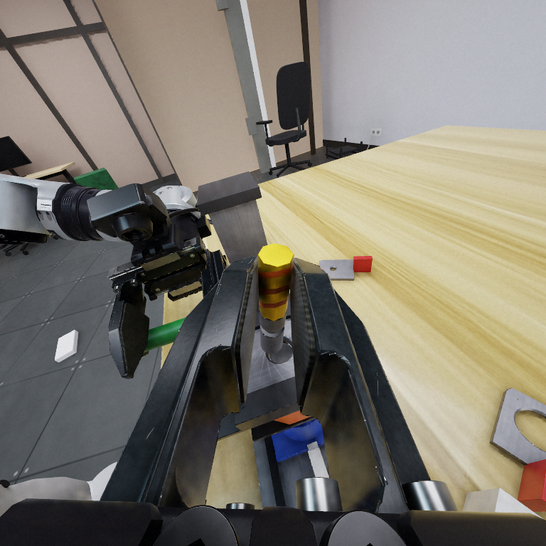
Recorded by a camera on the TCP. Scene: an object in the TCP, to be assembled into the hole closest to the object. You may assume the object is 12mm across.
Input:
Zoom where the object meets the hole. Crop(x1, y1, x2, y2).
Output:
crop(210, 300, 310, 400)
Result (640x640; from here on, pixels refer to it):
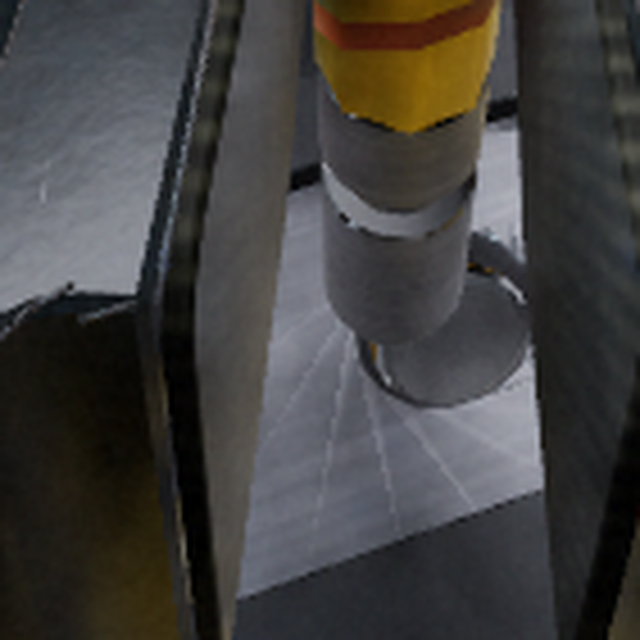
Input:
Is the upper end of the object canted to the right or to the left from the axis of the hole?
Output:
Right
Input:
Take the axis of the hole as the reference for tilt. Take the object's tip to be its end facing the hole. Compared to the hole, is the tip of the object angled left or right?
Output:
Left.
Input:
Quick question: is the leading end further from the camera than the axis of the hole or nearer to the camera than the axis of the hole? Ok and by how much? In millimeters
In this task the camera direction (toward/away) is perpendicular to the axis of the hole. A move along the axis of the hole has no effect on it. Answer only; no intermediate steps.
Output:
0.8 mm nearer
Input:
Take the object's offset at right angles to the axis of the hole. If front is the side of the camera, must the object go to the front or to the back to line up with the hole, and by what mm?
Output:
To the back, 0.8 mm.
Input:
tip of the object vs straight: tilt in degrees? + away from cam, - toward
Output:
+8°
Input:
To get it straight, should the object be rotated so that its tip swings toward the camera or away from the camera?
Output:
Toward the camera
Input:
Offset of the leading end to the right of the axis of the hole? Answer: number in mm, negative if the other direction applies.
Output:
-3.5
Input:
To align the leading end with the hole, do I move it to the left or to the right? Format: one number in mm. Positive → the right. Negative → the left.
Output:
3.5
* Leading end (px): (392, 290)
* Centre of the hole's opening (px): (443, 314)
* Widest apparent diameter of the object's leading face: 127 px
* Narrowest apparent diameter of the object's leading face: 120 px
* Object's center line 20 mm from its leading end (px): (399, 169)
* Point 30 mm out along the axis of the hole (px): (373, 119)
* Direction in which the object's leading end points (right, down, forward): [-0.03, 0.71, 0.71]
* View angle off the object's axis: 26 degrees
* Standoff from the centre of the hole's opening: 8.2 mm
